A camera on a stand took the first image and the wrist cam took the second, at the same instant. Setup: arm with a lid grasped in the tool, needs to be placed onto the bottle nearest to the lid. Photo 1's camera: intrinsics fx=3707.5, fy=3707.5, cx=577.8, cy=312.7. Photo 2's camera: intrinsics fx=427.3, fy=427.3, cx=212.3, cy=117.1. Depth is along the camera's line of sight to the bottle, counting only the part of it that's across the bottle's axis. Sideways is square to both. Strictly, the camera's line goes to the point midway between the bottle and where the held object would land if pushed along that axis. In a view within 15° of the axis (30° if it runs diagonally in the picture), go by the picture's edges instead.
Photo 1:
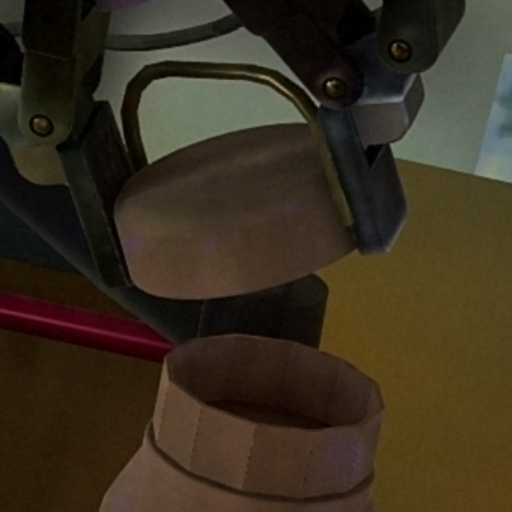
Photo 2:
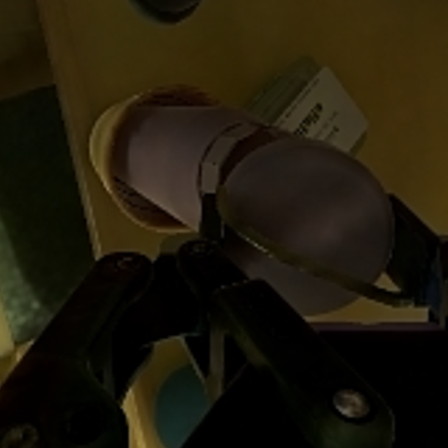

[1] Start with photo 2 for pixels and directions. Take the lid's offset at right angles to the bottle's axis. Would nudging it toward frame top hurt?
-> No
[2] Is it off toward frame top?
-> No
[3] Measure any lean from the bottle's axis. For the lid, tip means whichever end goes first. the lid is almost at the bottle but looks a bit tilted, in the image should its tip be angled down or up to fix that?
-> its tip should be angled down.
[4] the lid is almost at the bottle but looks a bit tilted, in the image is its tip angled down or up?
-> its tip is angled up.
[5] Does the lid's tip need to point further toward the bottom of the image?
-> Yes
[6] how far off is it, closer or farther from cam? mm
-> closer, 7.0 mm
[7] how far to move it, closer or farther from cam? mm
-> farther, 7.0 mm
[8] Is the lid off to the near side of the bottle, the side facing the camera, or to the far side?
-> near
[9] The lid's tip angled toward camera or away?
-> away
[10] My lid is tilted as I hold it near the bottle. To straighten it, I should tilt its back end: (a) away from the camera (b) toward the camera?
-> a
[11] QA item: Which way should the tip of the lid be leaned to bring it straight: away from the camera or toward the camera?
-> The tip should be leaned 20.2° toward the camera.
